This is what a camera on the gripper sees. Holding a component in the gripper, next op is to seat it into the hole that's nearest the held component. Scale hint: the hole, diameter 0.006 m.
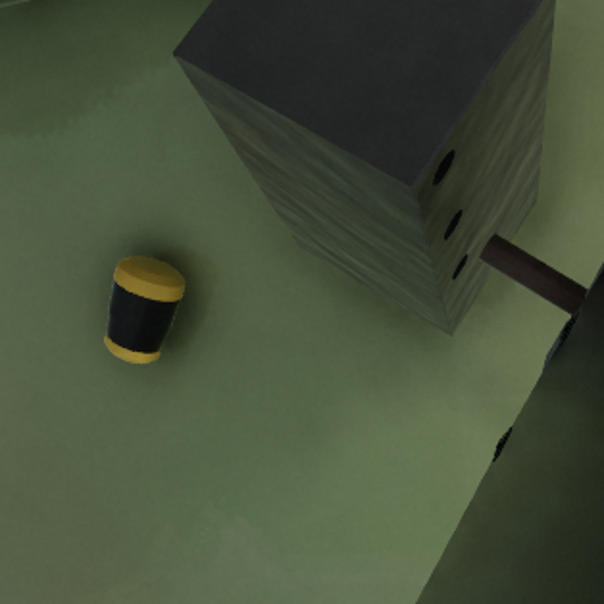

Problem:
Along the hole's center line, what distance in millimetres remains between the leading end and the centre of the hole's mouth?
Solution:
7.0 mm
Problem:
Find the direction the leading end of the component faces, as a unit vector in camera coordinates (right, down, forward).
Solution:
[-0.85, -0.52, 0.06]
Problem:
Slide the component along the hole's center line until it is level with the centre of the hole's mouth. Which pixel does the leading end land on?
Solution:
(452, 226)
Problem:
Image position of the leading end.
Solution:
(487, 246)
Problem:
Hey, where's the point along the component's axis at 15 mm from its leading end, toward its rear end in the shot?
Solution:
(562, 291)
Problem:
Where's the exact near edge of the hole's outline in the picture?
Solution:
(450, 223)
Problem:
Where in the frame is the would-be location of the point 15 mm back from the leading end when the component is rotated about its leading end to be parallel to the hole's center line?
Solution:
(563, 289)
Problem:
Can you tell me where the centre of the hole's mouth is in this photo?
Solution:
(453, 224)
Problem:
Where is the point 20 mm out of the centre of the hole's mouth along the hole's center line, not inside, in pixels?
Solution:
(554, 282)
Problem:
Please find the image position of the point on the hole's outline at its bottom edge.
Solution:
(444, 240)
